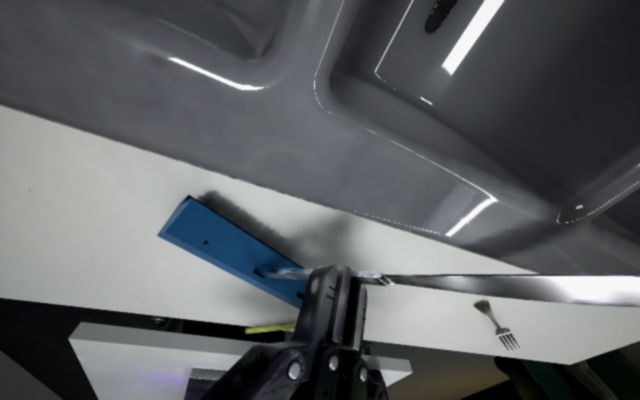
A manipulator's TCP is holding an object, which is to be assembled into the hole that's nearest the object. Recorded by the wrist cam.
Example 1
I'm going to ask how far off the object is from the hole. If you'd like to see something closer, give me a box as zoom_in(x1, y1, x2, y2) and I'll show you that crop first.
zoom_in(210, 220, 310, 320)
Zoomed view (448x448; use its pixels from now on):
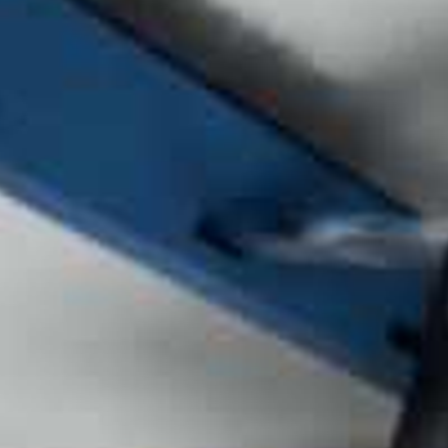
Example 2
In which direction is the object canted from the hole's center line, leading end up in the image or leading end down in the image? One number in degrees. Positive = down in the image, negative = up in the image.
1
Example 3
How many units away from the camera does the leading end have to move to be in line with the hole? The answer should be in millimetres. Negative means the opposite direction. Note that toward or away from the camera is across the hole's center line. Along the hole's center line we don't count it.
-2
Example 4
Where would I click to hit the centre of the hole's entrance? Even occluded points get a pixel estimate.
(223, 236)
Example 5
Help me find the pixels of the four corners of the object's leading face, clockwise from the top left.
(220, 213), (261, 237), (251, 257), (210, 233)
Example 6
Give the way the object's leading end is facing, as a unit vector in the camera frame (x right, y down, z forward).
[-0.70, 0.20, 0.68]
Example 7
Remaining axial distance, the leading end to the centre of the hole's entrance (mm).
2 mm
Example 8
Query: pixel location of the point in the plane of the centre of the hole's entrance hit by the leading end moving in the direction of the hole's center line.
(231, 235)
